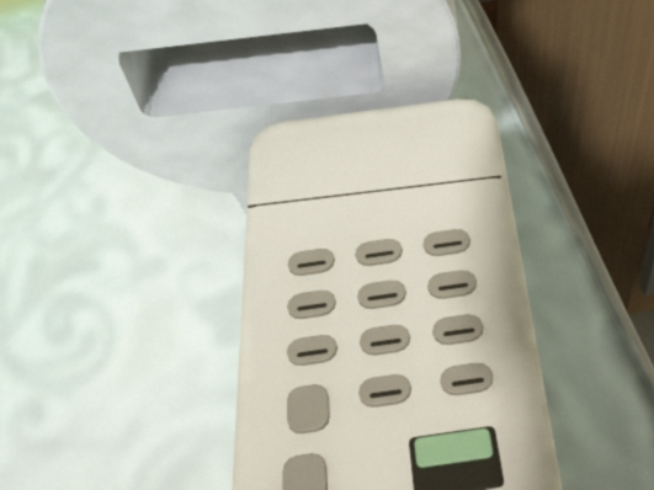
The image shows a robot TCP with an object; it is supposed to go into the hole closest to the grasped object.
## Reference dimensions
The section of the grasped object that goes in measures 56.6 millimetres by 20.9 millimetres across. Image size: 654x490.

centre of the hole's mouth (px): (254, 72)
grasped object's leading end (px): (375, 135)
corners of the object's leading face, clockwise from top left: (263, 119), (475, 91), (481, 150), (281, 176)
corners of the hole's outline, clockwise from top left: (114, 52), (374, 22), (386, 91), (144, 118)
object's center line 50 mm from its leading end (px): (387, 310)
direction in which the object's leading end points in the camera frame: [-0.07, -0.71, 0.70]
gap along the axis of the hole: 0.0085 m
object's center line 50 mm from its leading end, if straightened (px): (386, 321)
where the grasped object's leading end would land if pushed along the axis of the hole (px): (373, 108)

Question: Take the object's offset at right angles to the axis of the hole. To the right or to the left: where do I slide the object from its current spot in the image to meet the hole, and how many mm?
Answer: To the left, 27.9 mm

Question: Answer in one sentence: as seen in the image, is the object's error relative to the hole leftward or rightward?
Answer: Its error is rightward.

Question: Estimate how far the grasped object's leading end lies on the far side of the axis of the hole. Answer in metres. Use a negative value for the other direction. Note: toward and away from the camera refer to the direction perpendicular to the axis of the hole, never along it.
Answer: 0.0127

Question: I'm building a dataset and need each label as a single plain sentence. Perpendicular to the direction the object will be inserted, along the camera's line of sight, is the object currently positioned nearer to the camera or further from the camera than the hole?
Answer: It is positioned further from the camera.

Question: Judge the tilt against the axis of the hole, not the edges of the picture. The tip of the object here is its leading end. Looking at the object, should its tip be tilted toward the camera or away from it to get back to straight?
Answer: toward

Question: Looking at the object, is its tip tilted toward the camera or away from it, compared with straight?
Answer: away

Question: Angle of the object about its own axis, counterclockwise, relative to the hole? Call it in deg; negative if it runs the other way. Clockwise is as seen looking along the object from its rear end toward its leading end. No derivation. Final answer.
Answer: 1

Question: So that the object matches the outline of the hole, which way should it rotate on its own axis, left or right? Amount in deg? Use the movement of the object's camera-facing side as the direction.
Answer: right, 1 degree

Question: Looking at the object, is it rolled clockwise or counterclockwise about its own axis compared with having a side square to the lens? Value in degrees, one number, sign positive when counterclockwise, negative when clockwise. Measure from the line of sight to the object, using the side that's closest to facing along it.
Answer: 5
